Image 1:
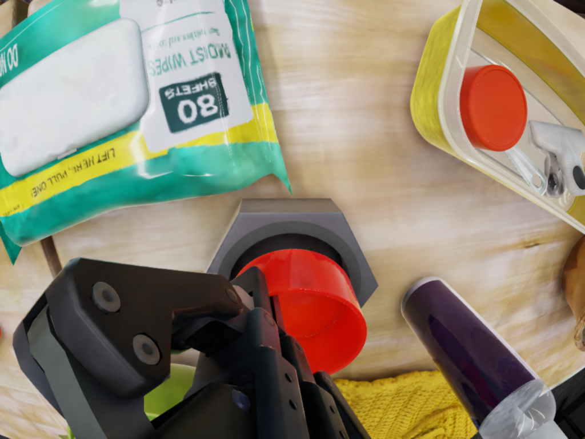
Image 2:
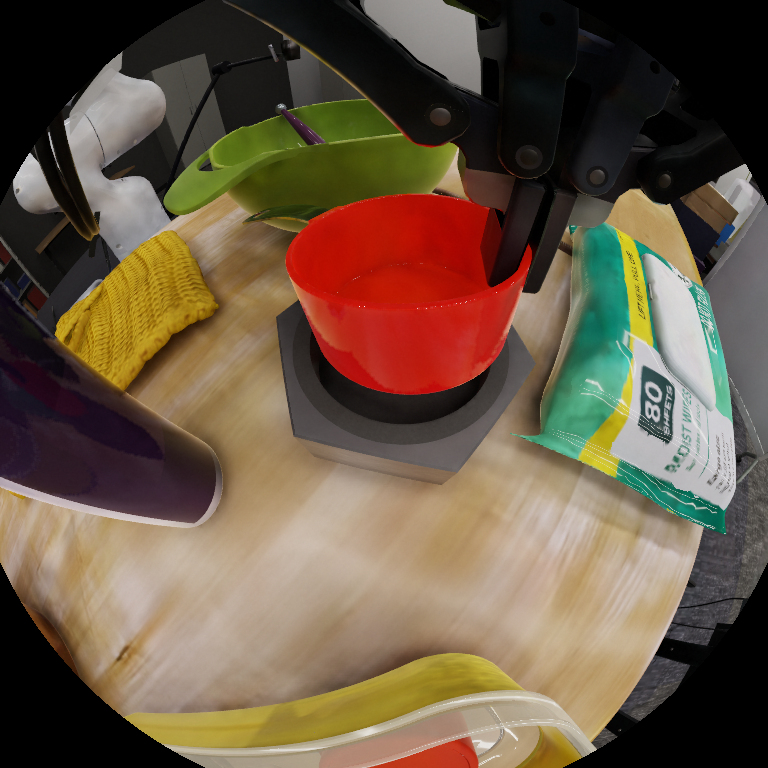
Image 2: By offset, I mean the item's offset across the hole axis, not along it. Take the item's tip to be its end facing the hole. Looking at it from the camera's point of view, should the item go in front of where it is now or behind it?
behind

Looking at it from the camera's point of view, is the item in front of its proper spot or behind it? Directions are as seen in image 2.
front

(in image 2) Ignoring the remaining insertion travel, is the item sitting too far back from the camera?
No.

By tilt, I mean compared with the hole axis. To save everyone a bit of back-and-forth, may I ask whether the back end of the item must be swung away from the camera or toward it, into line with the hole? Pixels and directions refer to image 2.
Toward

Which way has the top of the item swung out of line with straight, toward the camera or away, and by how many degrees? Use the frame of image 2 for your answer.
Away from the camera, 7°

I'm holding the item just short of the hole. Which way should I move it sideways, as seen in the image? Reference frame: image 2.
Left.

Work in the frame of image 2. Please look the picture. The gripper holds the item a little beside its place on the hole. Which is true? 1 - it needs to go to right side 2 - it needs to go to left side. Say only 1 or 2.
2

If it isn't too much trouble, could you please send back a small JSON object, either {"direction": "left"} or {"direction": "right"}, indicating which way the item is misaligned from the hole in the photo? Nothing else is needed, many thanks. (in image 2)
{"direction": "right"}

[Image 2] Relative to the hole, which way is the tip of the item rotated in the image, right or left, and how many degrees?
Right, 6 degrees

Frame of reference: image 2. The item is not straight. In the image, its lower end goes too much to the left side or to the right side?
right

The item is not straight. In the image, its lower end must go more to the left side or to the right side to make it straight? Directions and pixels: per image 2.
left
